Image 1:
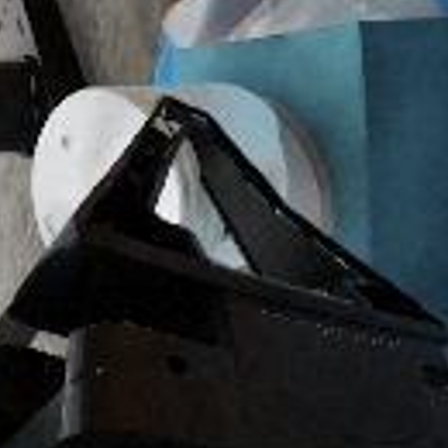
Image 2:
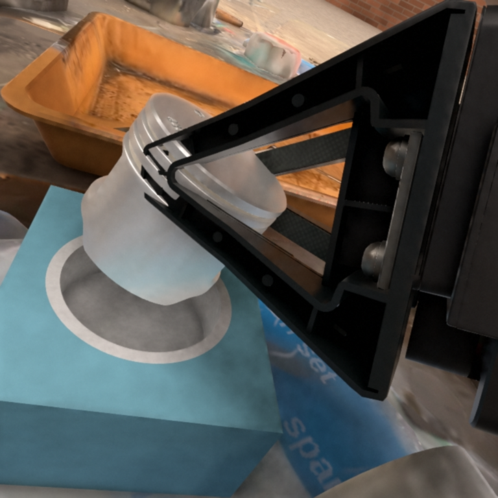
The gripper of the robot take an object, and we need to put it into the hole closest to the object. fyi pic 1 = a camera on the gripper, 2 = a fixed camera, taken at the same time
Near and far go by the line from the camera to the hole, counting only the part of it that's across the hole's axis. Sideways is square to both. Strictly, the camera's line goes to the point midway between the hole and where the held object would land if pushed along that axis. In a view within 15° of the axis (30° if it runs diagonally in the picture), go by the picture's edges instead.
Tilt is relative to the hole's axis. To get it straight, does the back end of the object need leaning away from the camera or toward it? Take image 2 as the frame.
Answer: Toward the camera

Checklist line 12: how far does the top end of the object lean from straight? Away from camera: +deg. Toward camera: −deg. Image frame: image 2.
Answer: 4°

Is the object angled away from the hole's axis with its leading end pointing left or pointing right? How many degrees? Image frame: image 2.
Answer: left, 17 degrees

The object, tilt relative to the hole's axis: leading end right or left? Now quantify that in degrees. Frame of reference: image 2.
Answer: left, 17 degrees

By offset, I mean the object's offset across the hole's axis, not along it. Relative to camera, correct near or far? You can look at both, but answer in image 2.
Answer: Near
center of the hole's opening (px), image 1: [254, 204]
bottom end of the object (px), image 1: [217, 176]
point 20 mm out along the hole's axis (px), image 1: [197, 215]
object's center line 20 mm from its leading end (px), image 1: [170, 185]
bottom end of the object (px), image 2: [146, 246]
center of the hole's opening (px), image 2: [146, 286]
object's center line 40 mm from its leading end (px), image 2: [213, 163]
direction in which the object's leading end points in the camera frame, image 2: [-0.64, 0.66, 0.39]
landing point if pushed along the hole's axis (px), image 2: [139, 267]
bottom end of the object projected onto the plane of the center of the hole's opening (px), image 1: [246, 171]

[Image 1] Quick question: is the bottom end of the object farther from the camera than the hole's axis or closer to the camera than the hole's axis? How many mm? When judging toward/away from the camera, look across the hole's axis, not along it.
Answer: farther, 1.3 mm

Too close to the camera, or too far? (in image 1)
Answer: Too far.
